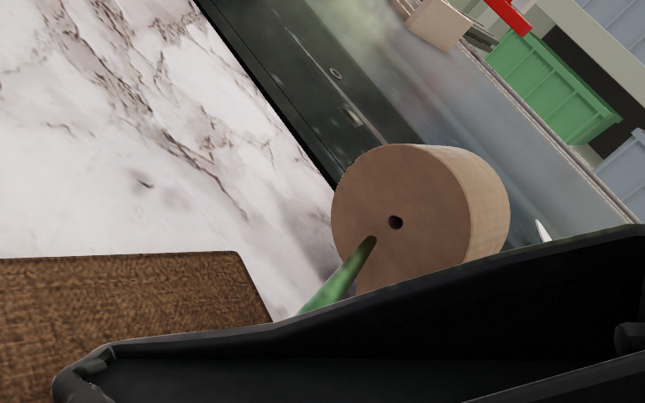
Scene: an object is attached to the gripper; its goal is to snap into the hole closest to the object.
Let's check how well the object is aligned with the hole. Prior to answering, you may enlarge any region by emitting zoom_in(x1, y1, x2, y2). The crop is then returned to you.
zoom_in(310, 160, 470, 320)
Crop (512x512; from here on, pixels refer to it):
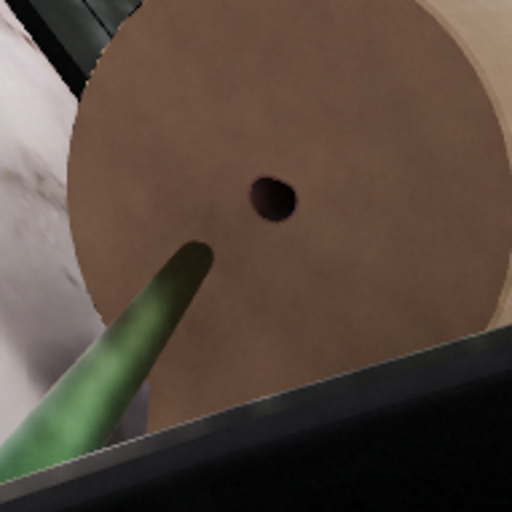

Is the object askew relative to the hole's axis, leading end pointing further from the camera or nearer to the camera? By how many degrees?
Further, 13°

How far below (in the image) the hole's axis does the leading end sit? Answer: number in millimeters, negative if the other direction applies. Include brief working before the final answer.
Leading end at [200, 250], hole at [272, 200]
Gap along the axis ≈ 15.3 mm
Pushed straight in, it lands at [281, 230]
Its miss has a component of 32.0 px toward the bottom of the picture
Scale that way ≈ 10.97 px/mm
Offset = 32.0 / 10.97 = 2.9 mm
Final answer: 2.9

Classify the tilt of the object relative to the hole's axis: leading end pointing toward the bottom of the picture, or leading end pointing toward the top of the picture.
Up
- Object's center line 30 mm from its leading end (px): [102, 393]
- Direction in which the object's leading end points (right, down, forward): [0.31, -0.27, 0.91]
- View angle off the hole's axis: 28°
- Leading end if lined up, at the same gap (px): [190, 217]
